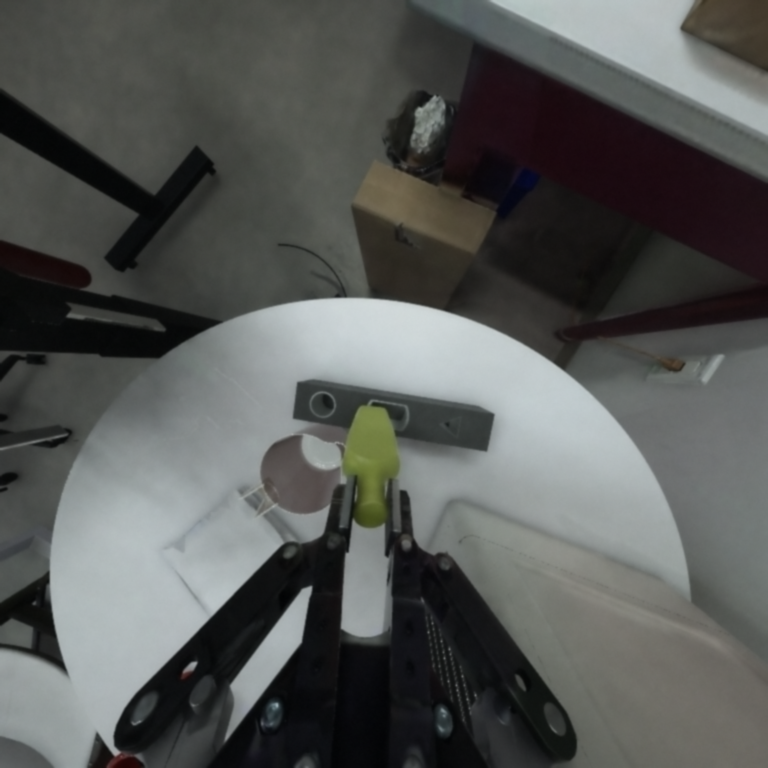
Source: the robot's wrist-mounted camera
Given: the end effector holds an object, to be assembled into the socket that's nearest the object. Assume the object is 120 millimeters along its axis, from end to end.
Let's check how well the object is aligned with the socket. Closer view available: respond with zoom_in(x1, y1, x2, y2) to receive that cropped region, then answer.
zoom_in(260, 360, 470, 570)
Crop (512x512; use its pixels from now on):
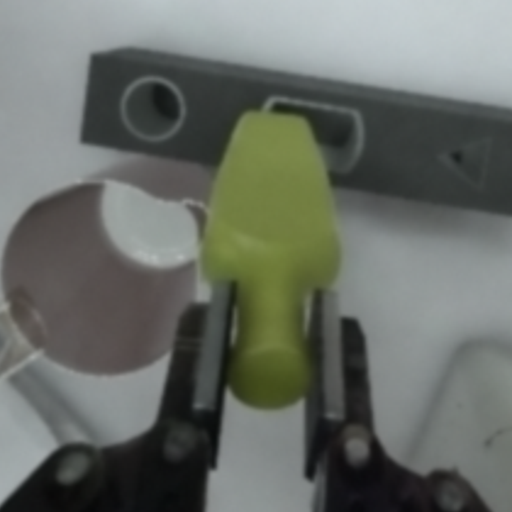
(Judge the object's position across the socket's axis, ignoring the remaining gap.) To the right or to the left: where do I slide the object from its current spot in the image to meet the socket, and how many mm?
To the right, 15.7 mm
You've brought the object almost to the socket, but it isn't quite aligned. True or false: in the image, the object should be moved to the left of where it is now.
False
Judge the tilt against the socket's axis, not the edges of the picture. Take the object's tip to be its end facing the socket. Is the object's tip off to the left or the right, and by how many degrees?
The left, 5°
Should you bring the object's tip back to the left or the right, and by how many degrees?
The right, 5°
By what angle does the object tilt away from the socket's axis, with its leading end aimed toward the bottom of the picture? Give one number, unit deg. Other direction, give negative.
-16
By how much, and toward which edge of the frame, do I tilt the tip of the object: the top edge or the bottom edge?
16° toward the bottom edge
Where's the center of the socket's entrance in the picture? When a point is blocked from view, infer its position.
(309, 135)
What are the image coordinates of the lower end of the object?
(272, 136)
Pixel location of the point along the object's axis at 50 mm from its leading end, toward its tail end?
(272, 205)
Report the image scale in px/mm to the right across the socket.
2.2
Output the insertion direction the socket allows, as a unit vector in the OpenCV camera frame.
[0.05, -0.08, 1.00]
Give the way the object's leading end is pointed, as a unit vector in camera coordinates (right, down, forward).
[-0.04, -0.36, 0.93]
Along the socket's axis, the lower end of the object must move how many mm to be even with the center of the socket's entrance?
Can't tell exactly from nearly end-on: probably 0 to 12 mm. A side view would settle it.
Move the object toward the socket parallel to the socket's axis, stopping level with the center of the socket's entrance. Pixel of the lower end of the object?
(274, 133)
